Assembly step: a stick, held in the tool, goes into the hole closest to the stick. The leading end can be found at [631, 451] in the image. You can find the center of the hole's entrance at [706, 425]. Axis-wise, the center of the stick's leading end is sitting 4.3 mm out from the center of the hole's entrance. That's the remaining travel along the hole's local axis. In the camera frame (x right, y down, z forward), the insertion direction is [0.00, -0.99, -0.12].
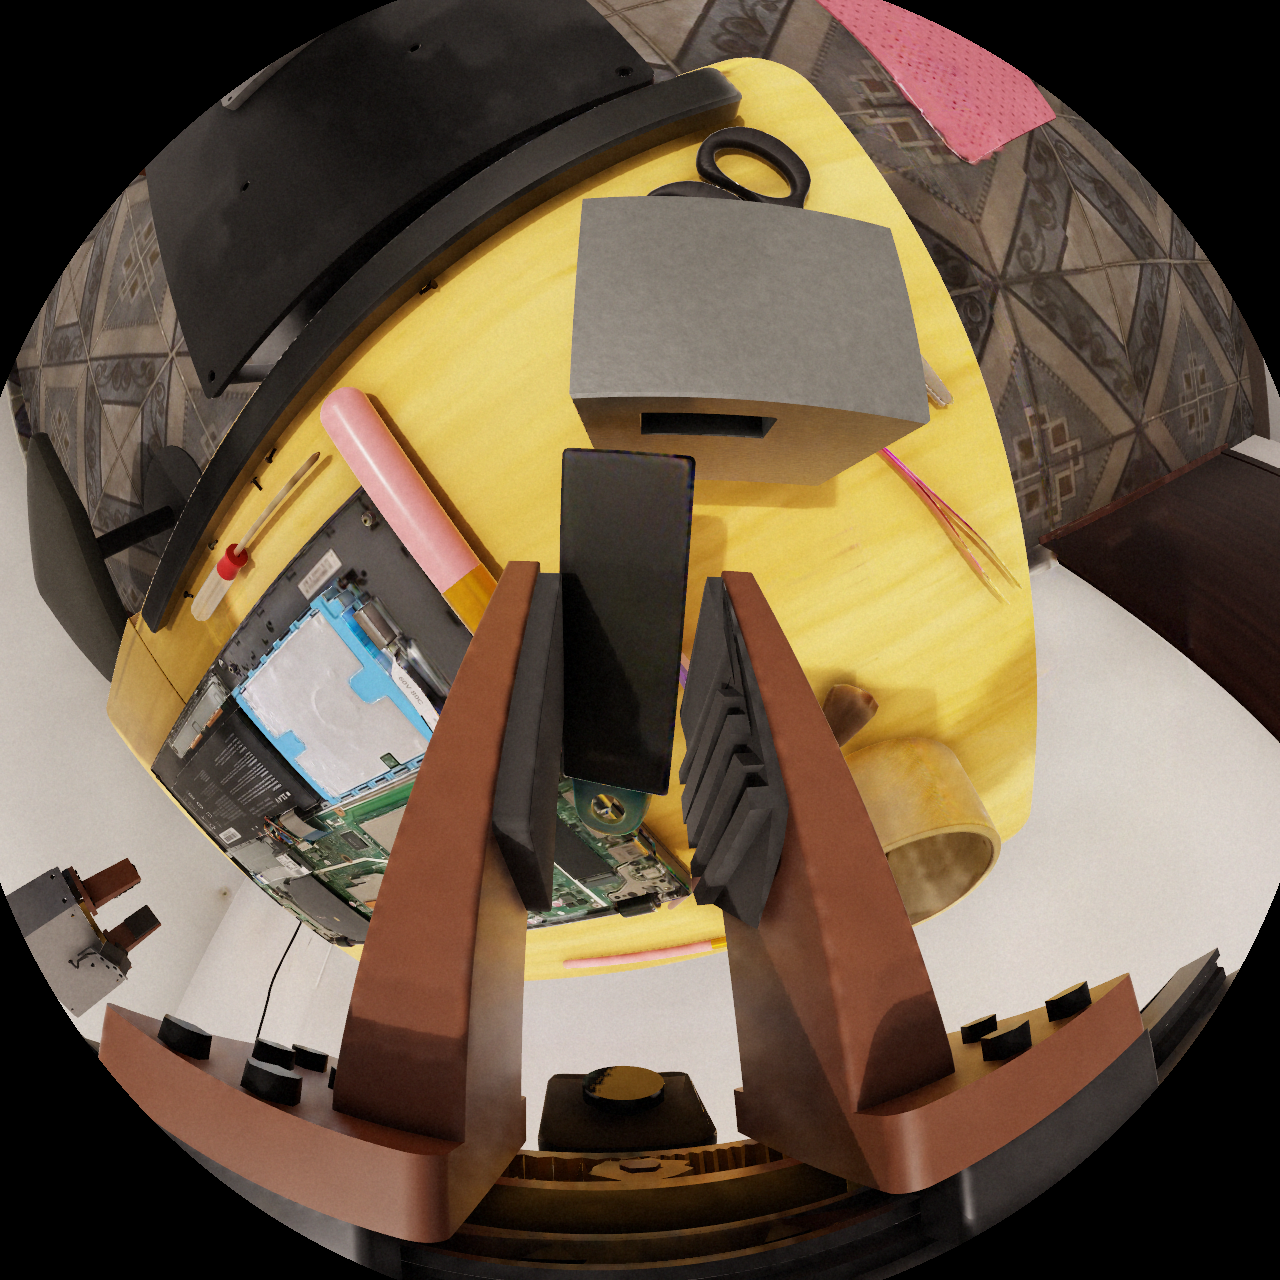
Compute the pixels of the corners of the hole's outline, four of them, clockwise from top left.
[639, 412], [778, 418], [762, 438], [641, 434]
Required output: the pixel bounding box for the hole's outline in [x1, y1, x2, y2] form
[639, 412, 778, 438]
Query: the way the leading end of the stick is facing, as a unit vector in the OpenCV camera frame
[0.07, -0.93, -0.35]
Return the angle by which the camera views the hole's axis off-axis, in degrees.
71
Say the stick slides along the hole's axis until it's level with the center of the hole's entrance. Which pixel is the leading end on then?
[632, 423]
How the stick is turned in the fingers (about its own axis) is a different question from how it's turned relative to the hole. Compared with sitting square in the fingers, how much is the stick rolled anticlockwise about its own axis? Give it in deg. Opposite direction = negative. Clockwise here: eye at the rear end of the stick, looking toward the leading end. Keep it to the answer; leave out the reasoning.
10
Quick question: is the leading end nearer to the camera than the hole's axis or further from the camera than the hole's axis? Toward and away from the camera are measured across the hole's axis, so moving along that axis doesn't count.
Nearer
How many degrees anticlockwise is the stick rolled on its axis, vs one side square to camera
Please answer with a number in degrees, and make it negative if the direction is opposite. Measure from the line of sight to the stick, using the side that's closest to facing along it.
7
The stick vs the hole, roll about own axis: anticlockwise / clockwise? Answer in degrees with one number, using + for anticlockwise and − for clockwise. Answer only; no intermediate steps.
4
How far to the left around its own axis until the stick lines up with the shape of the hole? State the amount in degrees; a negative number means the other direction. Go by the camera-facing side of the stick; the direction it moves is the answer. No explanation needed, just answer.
-4
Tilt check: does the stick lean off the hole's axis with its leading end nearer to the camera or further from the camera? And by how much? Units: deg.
14 deg nearer
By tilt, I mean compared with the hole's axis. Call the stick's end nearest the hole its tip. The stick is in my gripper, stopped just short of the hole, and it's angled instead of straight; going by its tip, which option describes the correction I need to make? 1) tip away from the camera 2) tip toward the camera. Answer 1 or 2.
1
